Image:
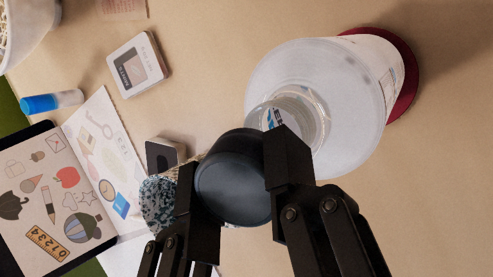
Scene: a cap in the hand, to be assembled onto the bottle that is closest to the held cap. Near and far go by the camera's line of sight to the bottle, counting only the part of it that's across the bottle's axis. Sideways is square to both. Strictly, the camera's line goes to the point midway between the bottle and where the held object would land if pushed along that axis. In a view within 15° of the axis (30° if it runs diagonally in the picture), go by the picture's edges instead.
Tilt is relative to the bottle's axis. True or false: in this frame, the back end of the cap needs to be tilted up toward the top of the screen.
True

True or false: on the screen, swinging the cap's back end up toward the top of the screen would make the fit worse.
False

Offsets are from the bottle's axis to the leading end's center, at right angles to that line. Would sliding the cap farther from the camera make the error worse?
Yes

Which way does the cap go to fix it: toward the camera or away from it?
Toward the camera, 10.6 mm.

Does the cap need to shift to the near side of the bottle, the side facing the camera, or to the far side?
near

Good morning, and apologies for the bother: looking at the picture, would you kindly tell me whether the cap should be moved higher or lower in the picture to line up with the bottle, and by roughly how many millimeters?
Higher, by 3.5 mm
